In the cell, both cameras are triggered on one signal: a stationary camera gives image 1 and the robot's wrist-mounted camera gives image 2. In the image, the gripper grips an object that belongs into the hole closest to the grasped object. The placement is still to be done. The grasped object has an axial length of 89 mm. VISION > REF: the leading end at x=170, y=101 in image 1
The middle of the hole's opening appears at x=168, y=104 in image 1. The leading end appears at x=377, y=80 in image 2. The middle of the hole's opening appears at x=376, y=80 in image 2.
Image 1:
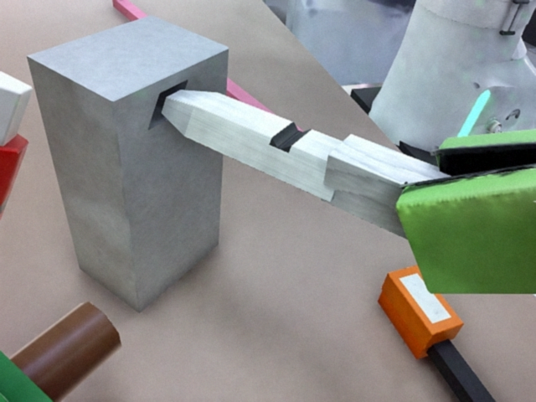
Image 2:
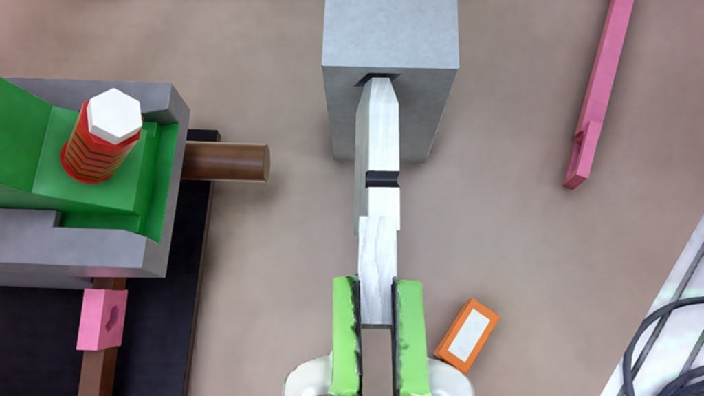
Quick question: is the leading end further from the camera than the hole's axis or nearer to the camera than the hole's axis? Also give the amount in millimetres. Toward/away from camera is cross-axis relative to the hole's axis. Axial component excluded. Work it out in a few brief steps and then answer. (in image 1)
Image 1: leading end at x=170, y=101, hole at x=168, y=104
Image 2: leading end at x=377, y=80, hole at x=376, y=80
Let g be the gap along the axis, d the offset away from image 1's camera, and s the offset downward in image 1
s ≈ -1.2 mm
In image 1 it looks 0.2 mm out along the axis: 0.79 g + 0.61 d = 0.2
In image 2 it looks 0.1 mm across the axis (right is positive): 0.75 d - 0.66 s = 0.1
Solving: g = 1.0 mm, d = -0.9 mm
Answer: Nearer, 0.9 mm
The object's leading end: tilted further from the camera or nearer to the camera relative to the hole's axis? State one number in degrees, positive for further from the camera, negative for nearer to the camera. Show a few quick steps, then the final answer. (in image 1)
If it were straight, the object would be seen about 52° from end-on
It's seen about 51° from end-on
Its rear end leans 52 - 51 = 1° nearer to the camera, so its leading end points further from the camera
Answer: 1
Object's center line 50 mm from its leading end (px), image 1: x=315, y=162
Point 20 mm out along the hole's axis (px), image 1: x=219, y=130
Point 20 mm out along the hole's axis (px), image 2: x=375, y=129
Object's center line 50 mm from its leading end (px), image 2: x=376, y=208
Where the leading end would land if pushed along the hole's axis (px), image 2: x=377, y=78
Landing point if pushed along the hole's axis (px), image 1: x=168, y=100
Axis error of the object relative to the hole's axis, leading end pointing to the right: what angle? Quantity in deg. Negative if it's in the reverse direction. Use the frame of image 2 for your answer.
-1
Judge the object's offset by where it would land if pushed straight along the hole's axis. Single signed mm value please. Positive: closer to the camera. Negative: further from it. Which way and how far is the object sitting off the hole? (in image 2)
1.5
